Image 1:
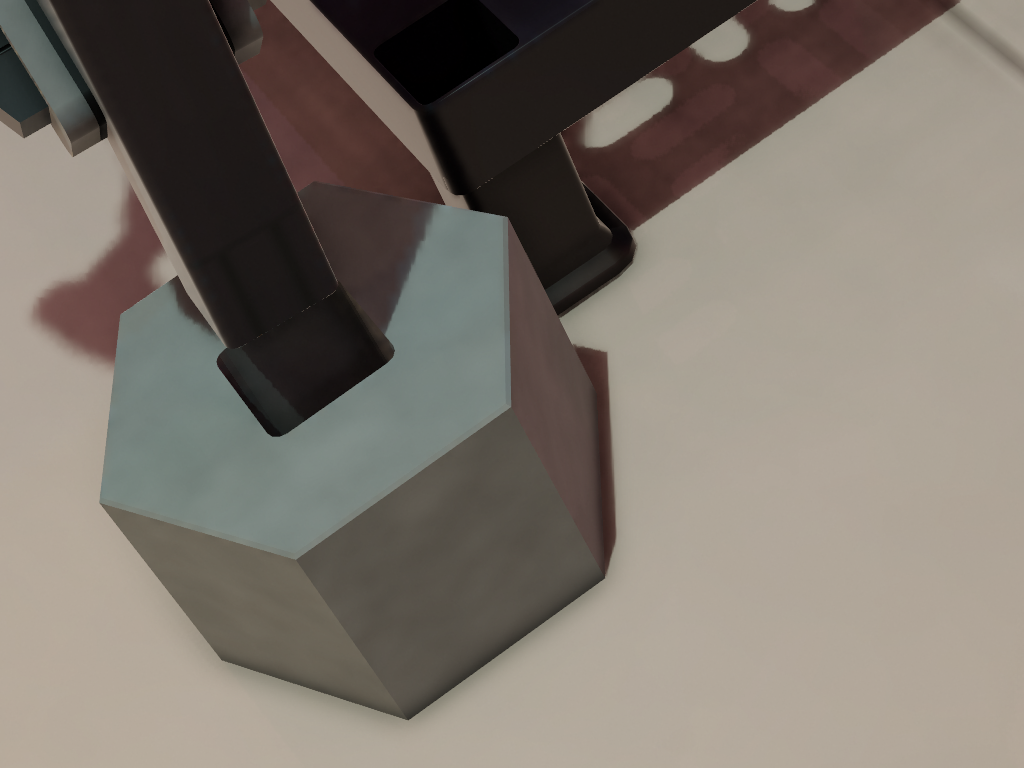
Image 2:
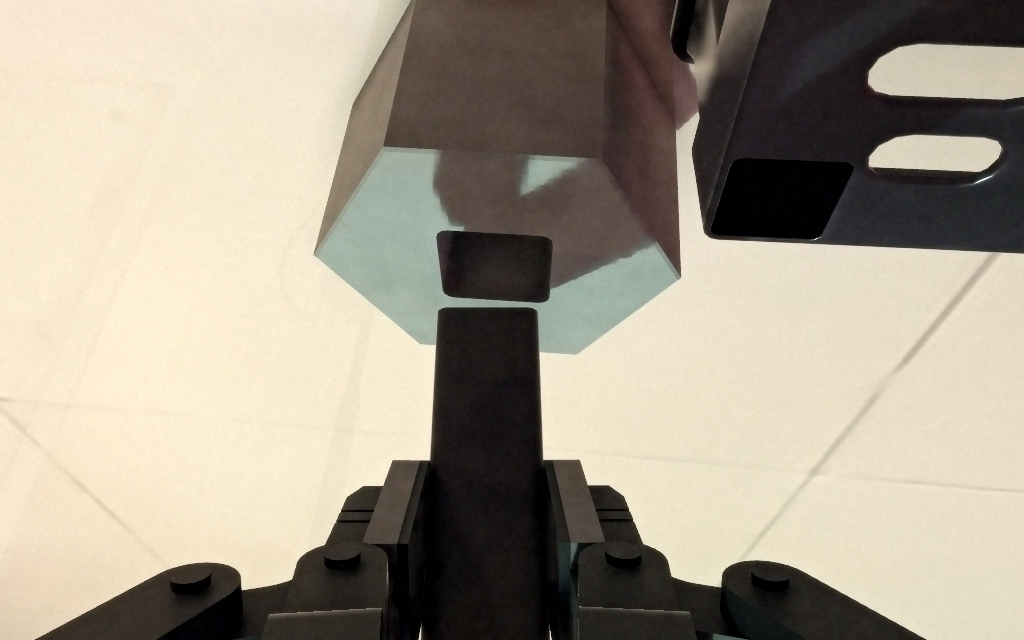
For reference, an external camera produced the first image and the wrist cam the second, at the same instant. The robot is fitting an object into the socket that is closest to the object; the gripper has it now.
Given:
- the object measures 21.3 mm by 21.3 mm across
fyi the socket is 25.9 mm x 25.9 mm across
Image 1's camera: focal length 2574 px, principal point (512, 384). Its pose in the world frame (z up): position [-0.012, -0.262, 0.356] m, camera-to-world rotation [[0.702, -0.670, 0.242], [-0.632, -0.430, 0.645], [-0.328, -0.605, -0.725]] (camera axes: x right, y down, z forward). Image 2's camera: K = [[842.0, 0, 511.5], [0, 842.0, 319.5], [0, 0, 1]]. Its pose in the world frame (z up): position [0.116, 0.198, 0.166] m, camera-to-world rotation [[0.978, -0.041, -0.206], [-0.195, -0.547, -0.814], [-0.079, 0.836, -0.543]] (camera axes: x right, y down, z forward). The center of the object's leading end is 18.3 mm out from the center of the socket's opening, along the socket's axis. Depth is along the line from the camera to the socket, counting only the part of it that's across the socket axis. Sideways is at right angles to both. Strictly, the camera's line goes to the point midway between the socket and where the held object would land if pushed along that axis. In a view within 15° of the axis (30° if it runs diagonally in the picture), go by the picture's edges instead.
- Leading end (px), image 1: (262, 288)
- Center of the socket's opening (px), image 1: (304, 356)
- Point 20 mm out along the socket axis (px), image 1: (257, 282)
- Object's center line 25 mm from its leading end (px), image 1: (208, 177)
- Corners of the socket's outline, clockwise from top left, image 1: (211, 358), (333, 273), (400, 353), (274, 442)
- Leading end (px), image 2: (487, 335)
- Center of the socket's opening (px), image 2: (495, 268)
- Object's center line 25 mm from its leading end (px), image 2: (487, 437)
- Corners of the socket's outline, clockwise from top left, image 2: (435, 229), (553, 236), (549, 303), (443, 296)
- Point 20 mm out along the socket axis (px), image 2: (486, 342)
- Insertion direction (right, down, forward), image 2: [0.08, -0.84, 0.54]
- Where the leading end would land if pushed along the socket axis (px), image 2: (495, 268)
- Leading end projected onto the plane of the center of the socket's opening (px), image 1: (304, 356)
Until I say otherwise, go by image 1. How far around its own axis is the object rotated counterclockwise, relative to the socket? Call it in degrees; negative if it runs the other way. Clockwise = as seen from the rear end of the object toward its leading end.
-1
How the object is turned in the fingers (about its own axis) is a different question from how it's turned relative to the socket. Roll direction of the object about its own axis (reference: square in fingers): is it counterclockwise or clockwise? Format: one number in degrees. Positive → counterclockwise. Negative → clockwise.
0
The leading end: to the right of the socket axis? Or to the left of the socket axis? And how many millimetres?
Right, 0.1 mm
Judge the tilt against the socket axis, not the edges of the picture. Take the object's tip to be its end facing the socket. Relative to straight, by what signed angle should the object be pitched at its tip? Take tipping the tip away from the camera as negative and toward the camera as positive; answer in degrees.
-3°
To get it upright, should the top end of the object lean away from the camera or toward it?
toward
